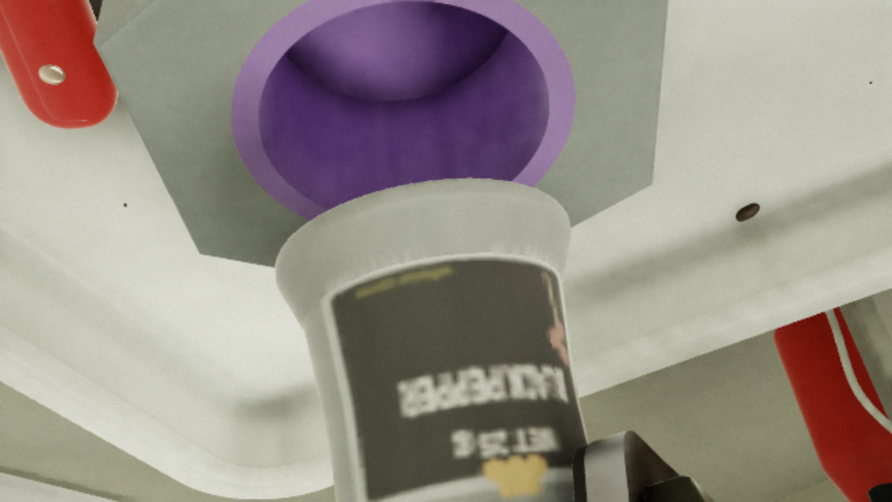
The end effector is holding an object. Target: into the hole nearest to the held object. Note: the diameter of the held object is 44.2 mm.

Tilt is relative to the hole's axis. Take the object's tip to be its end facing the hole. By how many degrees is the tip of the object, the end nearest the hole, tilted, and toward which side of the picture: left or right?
3° to the left

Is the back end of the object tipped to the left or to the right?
right

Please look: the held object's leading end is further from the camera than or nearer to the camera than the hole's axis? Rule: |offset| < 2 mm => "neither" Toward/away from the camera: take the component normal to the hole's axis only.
further

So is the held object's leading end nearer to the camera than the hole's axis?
no

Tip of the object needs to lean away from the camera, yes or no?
Yes

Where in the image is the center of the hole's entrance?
[406, 124]

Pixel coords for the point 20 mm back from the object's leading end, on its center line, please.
[446, 376]

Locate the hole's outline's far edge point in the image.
[417, 220]

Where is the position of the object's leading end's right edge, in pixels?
[567, 224]

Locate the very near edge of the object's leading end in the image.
[418, 179]

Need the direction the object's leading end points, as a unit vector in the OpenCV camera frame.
[-0.17, -0.90, 0.40]

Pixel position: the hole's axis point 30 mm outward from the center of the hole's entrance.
[422, 271]

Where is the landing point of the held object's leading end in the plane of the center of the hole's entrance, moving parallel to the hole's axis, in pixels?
[412, 155]
